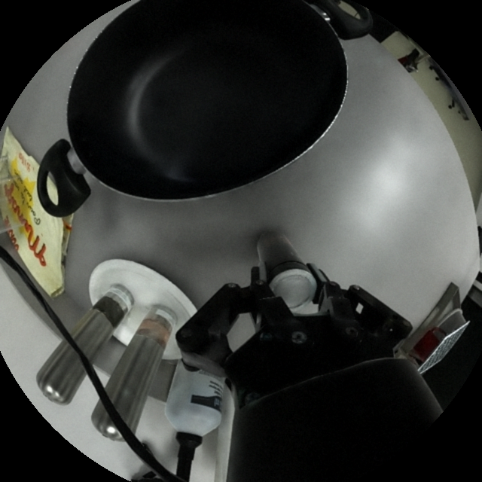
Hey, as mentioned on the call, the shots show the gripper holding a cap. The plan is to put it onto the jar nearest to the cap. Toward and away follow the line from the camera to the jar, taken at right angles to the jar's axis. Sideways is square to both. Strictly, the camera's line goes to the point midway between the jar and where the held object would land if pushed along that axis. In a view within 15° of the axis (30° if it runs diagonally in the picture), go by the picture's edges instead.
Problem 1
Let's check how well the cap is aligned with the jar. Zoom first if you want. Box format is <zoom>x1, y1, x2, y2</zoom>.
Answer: <zoom>230, 220, 330, 320</zoom>
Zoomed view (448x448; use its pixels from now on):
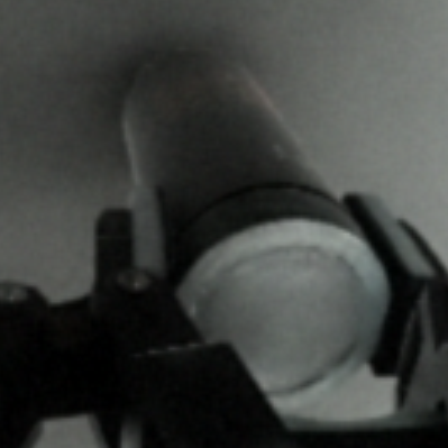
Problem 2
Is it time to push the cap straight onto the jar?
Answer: Yes. It's lined up and straight, so guide it straight on.
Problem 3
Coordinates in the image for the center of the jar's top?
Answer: [264, 278]
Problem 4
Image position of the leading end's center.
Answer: [265, 286]
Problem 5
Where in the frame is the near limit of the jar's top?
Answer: [227, 192]
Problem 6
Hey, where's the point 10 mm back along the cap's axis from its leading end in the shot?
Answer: [276, 316]
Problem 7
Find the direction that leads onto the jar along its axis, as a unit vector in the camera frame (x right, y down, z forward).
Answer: [0.00, -0.33, 0.95]
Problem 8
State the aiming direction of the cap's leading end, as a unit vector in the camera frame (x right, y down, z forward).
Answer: [0.03, -0.32, 0.95]
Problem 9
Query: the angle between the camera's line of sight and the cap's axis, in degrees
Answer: 35°
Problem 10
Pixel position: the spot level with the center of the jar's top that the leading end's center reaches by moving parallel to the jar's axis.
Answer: [262, 278]
